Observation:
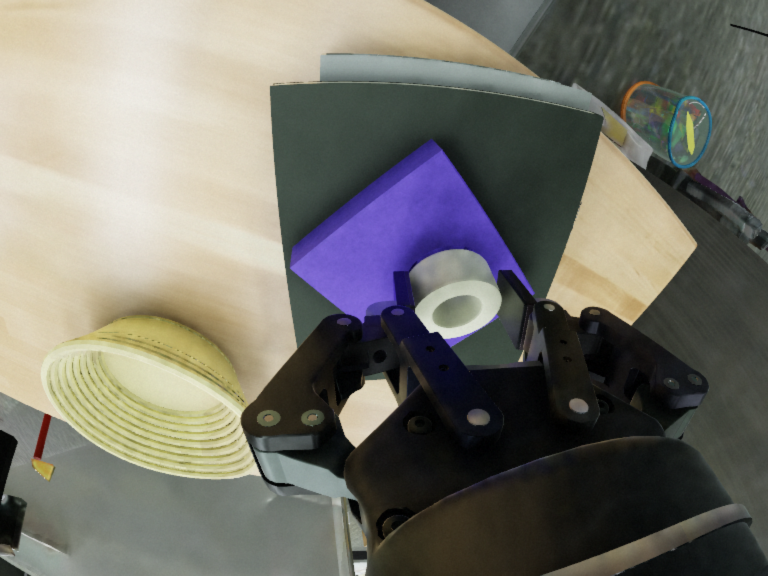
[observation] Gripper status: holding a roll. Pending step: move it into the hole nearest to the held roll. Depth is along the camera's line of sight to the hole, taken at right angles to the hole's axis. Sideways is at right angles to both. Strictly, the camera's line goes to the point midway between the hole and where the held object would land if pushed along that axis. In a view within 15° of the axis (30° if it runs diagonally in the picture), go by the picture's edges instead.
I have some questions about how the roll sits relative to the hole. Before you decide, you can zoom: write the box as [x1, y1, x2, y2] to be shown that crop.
[320, 150, 510, 340]
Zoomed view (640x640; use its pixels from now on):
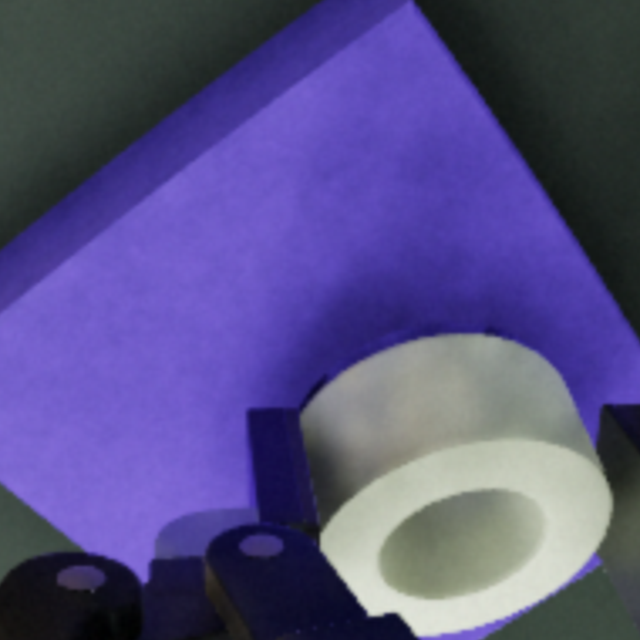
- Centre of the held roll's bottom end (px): (428, 441)
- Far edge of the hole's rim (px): (468, 541)
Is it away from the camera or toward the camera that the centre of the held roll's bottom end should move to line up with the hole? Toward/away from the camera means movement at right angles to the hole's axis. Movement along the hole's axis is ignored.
Away
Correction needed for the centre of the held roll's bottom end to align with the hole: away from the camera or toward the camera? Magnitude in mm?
8.3 mm away
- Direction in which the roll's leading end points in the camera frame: [-0.14, -0.74, 0.65]
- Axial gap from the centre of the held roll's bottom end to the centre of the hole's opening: 8.1 mm
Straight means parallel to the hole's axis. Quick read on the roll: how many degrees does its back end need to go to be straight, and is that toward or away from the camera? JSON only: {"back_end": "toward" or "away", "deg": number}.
{"back_end": "toward", "deg": 9}
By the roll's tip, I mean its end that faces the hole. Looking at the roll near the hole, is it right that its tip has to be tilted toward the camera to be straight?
No
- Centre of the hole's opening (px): (427, 447)
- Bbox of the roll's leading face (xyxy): [282, 331, 567, 534]
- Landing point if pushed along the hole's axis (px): (414, 409)
